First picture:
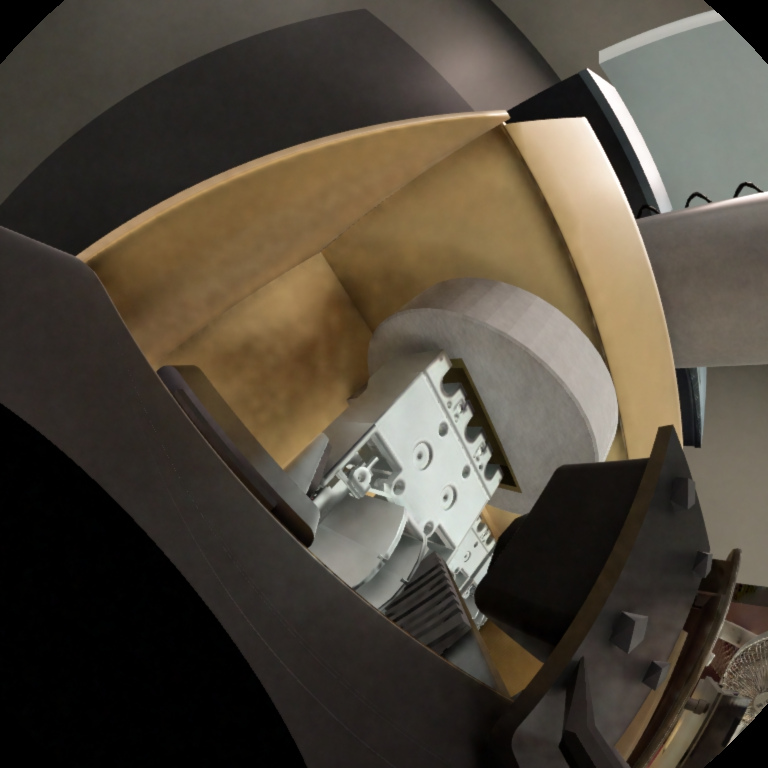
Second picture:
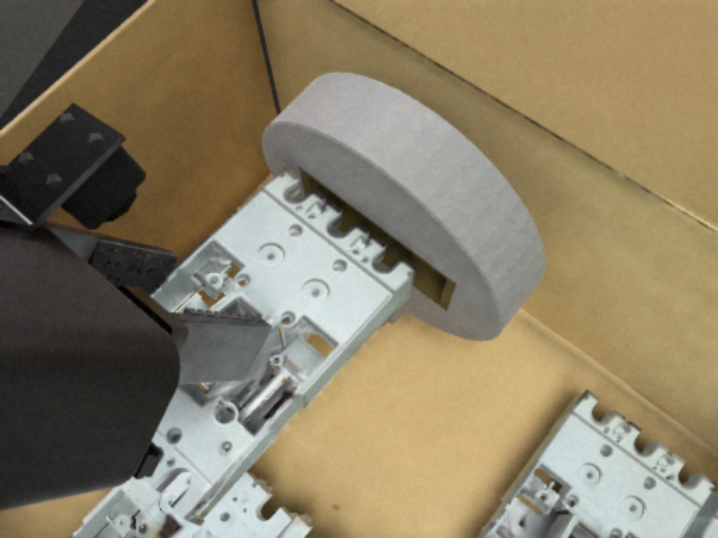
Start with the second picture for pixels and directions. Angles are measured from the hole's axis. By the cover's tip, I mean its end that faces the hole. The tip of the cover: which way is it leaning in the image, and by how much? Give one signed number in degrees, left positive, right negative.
-2°
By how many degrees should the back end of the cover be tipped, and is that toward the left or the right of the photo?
2°, toward the right.
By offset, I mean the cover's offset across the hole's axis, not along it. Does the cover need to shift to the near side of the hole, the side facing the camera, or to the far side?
near
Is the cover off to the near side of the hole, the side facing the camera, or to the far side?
far
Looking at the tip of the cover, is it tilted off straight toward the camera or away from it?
Away
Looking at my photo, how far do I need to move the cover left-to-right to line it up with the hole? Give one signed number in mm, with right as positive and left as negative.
+10.9 mm
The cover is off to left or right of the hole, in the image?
Left
